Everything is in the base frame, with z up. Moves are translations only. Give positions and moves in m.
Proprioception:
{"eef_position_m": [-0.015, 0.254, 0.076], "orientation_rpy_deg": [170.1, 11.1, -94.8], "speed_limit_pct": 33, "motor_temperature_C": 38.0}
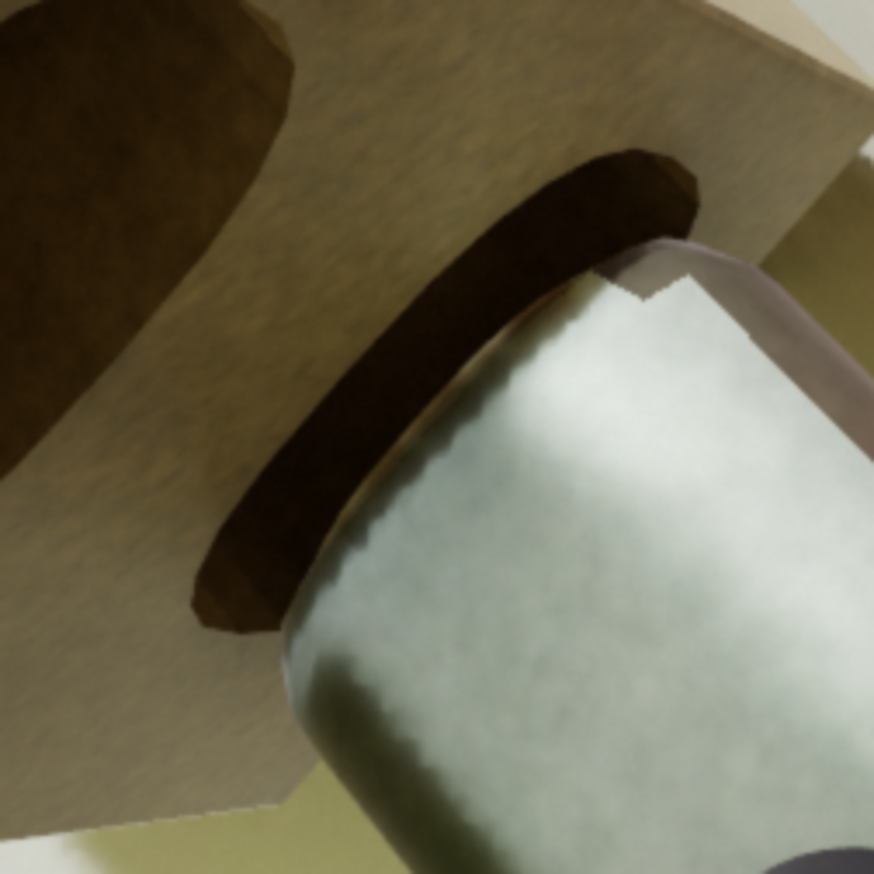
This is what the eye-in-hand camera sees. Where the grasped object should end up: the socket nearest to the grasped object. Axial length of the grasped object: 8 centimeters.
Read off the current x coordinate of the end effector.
-0.015 m
